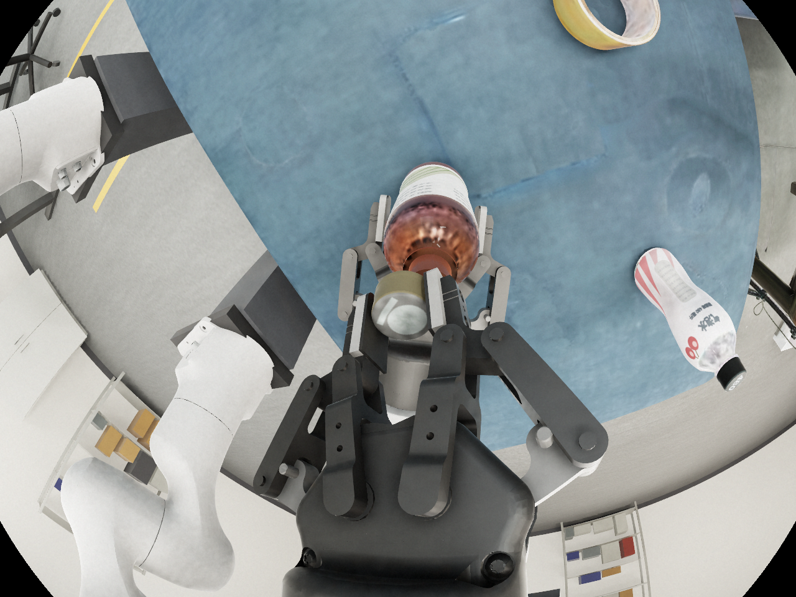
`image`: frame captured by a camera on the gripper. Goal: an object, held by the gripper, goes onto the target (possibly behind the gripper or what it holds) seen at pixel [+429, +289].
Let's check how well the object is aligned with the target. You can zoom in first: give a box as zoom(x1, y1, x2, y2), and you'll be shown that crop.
zoom(330, 230, 460, 360)
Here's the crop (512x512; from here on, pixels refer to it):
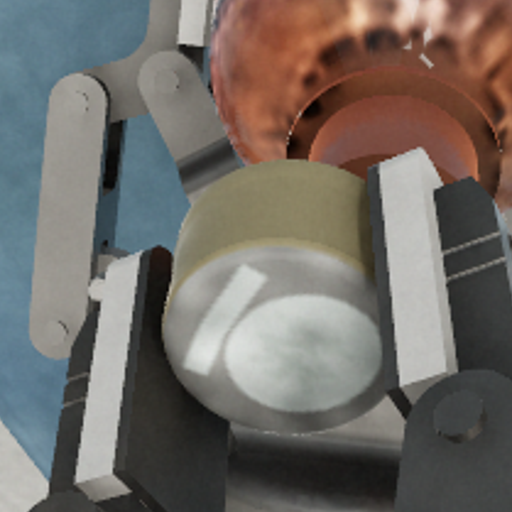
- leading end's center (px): (296, 261)
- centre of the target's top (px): (389, 232)
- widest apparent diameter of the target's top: 183 px
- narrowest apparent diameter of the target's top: 151 px
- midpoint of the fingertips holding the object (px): (295, 286)
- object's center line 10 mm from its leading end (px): (289, 308)
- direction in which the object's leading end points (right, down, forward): [0.10, -0.58, 0.81]
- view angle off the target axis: 34.3 deg
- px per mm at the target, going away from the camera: 6.1

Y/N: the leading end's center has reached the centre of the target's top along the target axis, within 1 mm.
no
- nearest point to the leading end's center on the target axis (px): (386, 280)
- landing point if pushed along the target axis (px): (304, 213)

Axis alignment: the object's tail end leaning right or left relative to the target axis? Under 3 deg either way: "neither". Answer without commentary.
neither

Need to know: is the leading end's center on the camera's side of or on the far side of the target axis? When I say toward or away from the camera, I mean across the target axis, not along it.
camera's side
